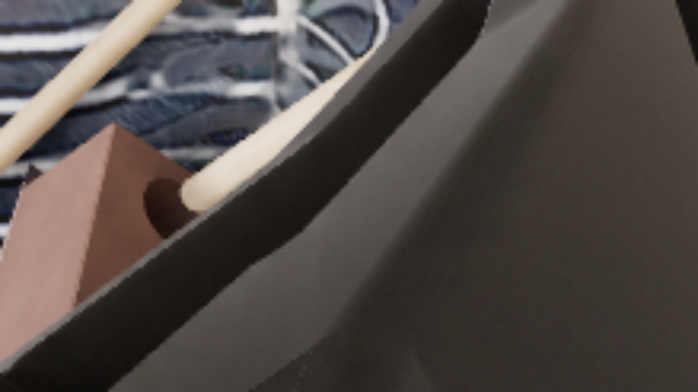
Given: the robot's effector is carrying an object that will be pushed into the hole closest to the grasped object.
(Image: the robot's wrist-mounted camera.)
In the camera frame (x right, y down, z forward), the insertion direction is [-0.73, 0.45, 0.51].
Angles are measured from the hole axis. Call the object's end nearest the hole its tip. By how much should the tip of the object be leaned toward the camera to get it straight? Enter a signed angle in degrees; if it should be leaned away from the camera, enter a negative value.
16°
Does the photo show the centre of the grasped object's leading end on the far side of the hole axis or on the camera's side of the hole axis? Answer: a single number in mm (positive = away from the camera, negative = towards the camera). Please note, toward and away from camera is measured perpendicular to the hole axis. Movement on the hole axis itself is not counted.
3.9
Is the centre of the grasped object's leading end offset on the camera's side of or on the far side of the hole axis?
Far side
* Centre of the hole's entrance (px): (172, 211)
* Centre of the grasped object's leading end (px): (194, 196)
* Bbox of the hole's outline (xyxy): [143, 177, 201, 246]
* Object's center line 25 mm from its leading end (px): (288, 133)
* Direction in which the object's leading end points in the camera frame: [-0.57, 0.36, 0.74]
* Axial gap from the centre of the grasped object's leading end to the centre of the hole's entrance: 1.8 mm
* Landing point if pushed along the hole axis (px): (186, 201)
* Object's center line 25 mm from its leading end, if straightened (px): (319, 117)
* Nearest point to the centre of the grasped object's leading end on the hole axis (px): (181, 206)
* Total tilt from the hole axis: 16°
